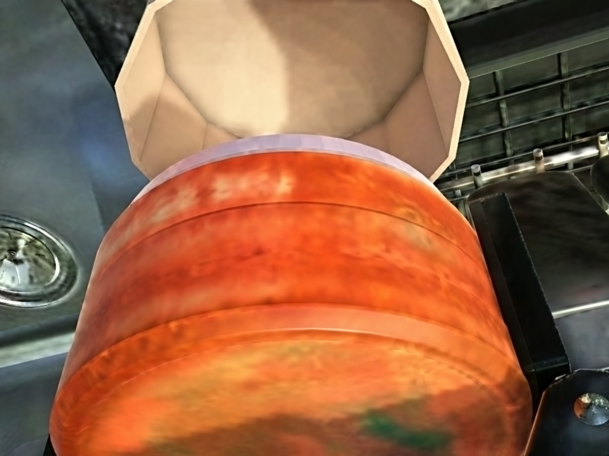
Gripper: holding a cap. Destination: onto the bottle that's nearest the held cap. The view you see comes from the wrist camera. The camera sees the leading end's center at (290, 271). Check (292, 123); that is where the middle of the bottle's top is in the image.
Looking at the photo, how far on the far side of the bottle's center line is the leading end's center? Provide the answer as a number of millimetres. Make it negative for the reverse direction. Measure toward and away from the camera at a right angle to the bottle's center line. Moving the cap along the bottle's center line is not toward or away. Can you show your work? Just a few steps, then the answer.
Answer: Leading end at (290, 271), bottle at (292, 123)
Gap along the axis ≈ 16.0 mm
Pushed straight on, it lands at (291, 216)
Its miss has a component of 92.5 px to the far side
Scale that way ≈ 3.99 px/mm
Offset = 92.5 / 3.99 = 23.2 mm
=> 23.2
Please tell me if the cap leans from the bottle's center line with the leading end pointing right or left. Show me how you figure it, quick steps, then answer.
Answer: Leading end at (290, 271)
30 mm back along its center line: (294, 413)
If it were straight, that would be at (289, 408)
The difference has a component of 5.3 px right
At about 6.29 px/mm, that's 5.3 / 6.29 = 0.8 mm
Its back end leans asin(0.8 / 30) = 2° that way, so its leading end points left
=> left
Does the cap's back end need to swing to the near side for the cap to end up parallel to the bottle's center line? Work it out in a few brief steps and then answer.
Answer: Leading end at (290, 271)
30 mm back along its center line: (294, 413)
If it were straight, that would be at (289, 408)
The difference has a component of 5.2 px to the far side
At about 3.41 px/mm, that's 5.2 / 3.41 = 1.5 mm
Its back end leans asin(1.5 / 30) = 3° that way, so its leading end points to the near side
=> yes
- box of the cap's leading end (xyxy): [113, 131, 464, 365]
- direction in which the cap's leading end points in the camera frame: [-0.04, -0.71, 0.70]
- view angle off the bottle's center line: 33°
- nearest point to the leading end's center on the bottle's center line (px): (291, 176)
